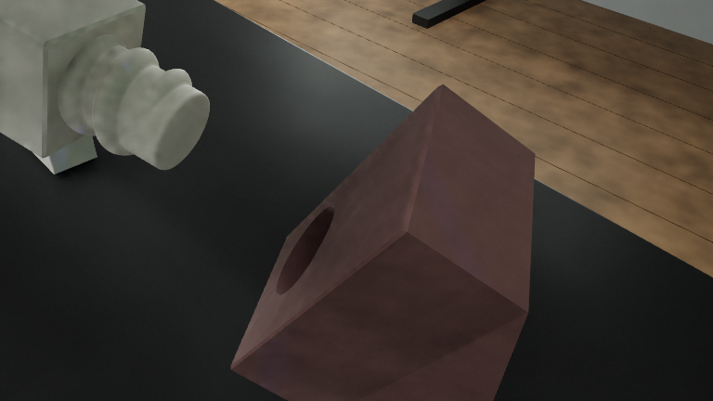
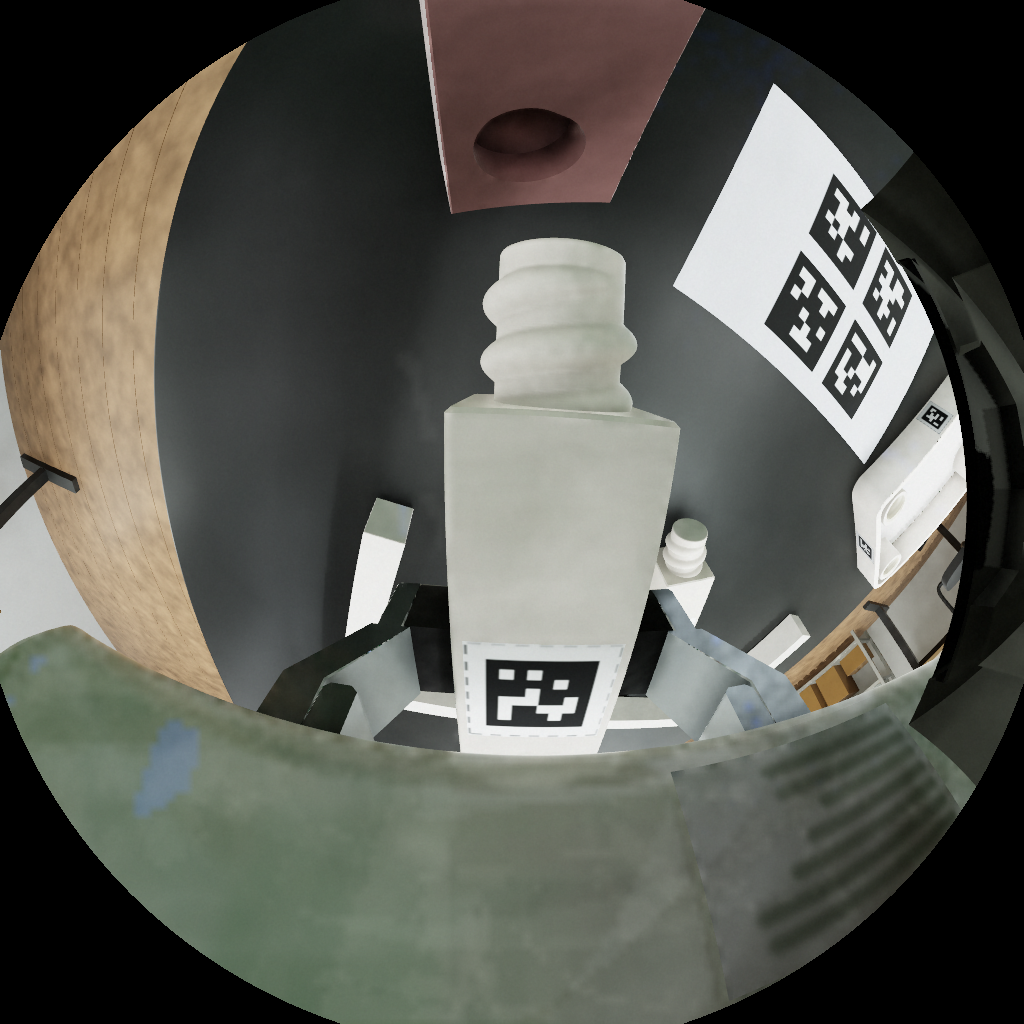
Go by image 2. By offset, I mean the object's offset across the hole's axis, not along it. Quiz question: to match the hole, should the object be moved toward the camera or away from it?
Away from it

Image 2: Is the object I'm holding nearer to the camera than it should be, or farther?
It's nearer than it should be.

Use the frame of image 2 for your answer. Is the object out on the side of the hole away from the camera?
No

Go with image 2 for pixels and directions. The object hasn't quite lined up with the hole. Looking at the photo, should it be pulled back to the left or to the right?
It should be pulled back to the right.

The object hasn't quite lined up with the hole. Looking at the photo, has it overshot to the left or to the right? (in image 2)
It has overshot to the left.

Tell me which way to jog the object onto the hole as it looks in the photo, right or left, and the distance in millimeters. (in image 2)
Right, 1.4 millimeters

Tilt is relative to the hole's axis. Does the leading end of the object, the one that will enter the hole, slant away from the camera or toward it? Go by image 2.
toward

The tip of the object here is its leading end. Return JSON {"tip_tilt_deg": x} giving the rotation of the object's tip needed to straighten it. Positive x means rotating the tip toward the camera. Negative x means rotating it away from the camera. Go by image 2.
{"tip_tilt_deg": -12.0}

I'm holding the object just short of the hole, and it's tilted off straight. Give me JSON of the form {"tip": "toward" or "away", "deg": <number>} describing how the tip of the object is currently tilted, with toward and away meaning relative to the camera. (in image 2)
{"tip": "toward", "deg": 12.0}

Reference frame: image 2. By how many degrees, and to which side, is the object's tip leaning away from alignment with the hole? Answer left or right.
17.1 degrees, right

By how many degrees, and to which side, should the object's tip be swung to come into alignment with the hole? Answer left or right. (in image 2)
17.1 degrees, left

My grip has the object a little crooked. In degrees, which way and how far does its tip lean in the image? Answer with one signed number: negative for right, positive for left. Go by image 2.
-17.1°
